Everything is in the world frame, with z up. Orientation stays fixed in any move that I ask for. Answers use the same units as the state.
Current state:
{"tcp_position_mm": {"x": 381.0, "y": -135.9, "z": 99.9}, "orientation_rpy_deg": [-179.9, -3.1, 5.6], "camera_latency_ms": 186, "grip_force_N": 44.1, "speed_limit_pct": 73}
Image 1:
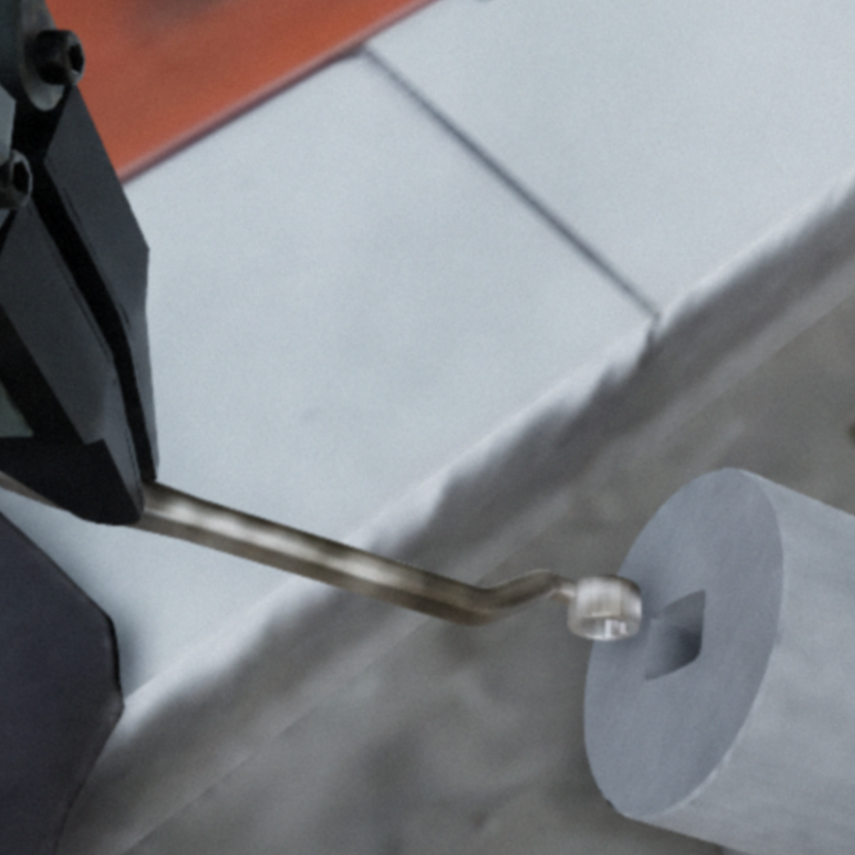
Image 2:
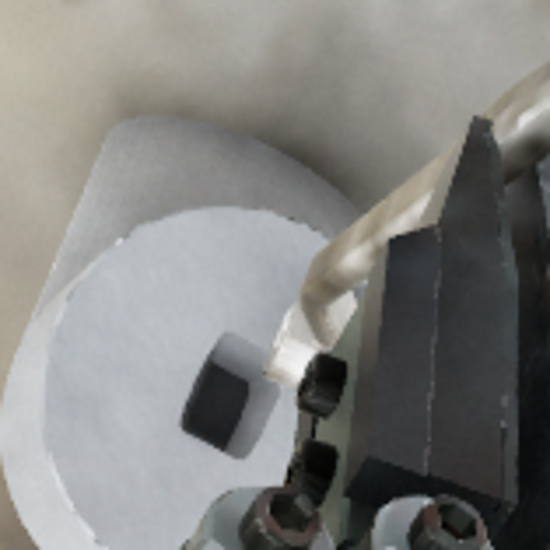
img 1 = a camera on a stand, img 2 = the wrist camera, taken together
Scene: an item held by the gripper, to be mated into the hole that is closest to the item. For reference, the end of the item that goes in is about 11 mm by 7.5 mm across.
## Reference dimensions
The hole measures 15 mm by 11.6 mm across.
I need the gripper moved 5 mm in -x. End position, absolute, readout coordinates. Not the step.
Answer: {"x": 376.0, "y": -135.9, "z": 99.9}
